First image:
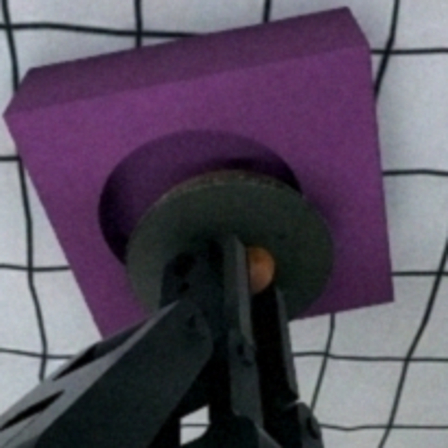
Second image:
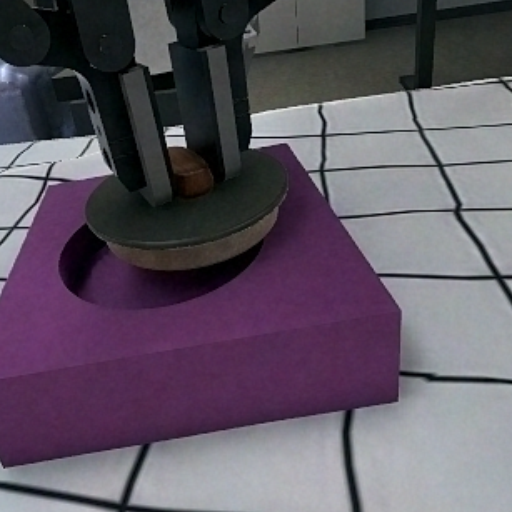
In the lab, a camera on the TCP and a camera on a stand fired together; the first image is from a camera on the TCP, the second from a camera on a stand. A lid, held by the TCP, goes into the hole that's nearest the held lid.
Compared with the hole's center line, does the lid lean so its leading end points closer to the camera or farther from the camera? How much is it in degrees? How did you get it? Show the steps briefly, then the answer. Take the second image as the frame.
Leading end at (191, 219)
20 mm back along its center line: (179, 160)
If it were straight, that would be at (179, 160)
The difference has a component of 0.2 px farther from the camera
At about 1.38 px/mm, that's 0.2 / 1.38 = 0.1 mm
Its back end leans asin(0.1 / 20) = 0° that way
So: 0°

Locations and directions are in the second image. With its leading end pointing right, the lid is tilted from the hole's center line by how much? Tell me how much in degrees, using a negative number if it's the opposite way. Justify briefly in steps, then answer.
Leading end at (191, 219)
20 mm back along its center line: (179, 160)
If it were straight, that would be at (179, 160)
The difference has a component of 0.6 px left
At about 3.46 px/mm, that's 0.6 / 3.46 = 0.2 mm
Its back end leans asin(0.2 / 20) = 1° that way, so its leading end points right
So: 1

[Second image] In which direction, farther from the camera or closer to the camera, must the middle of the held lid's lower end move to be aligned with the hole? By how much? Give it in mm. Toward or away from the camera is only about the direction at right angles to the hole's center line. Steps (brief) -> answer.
The second image: leading end at (191, 219), hole at (160, 238)
The first image: leading end at (229, 239), hole at (203, 217)
Let g be the gap along the axis, d the offset away from the second image's camera, and s the offset to the right in the second image
s ≈ 10.1 mm
In the second image it looks 3.6 mm out along the axis: 0.85 g + 0.53 d - 0.02 s = 3.6
In the first image it looks 8.1 mm across the axis (right is positive): 0.96 d + 0.28 s = 8.1
Solving: g = 1.0 mm, d = 5.5 mm
So: 5.5 mm closer
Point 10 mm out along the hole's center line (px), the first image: (202, 239)
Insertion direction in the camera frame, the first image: [-0.08, -0.49, 0.87]
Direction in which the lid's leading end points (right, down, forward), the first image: [-0.08, -0.48, 0.87]
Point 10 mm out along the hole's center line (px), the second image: (154, 209)
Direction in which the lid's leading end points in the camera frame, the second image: [0.18, 0.88, 0.43]
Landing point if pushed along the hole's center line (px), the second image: (191, 222)
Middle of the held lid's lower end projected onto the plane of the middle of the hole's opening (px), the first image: (229, 237)
